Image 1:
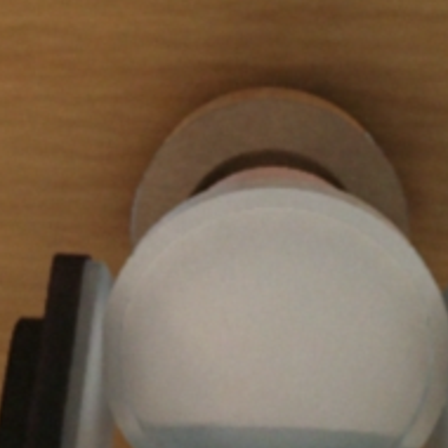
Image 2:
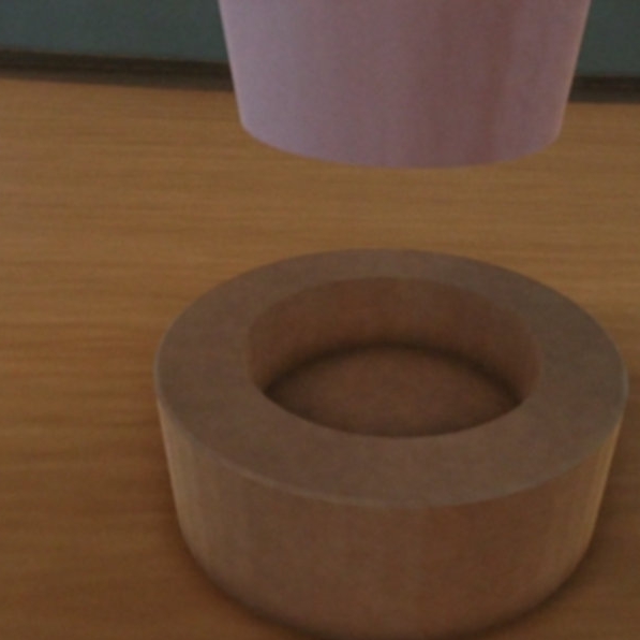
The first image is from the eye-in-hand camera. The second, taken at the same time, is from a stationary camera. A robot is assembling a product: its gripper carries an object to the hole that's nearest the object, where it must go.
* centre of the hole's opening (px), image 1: (269, 237)
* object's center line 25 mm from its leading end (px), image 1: (273, 304)
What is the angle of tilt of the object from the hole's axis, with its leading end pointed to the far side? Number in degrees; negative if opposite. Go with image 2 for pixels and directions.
-1
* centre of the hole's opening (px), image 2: (394, 344)
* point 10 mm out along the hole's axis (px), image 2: (396, 289)
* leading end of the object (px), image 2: (401, 117)
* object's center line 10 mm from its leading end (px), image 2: (403, 39)
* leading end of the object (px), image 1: (272, 264)
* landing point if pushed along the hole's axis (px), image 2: (393, 331)
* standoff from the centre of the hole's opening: 34 mm
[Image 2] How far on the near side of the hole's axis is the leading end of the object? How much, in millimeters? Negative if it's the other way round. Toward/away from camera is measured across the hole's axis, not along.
-4
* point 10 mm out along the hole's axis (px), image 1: (269, 249)
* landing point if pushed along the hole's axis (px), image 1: (270, 222)
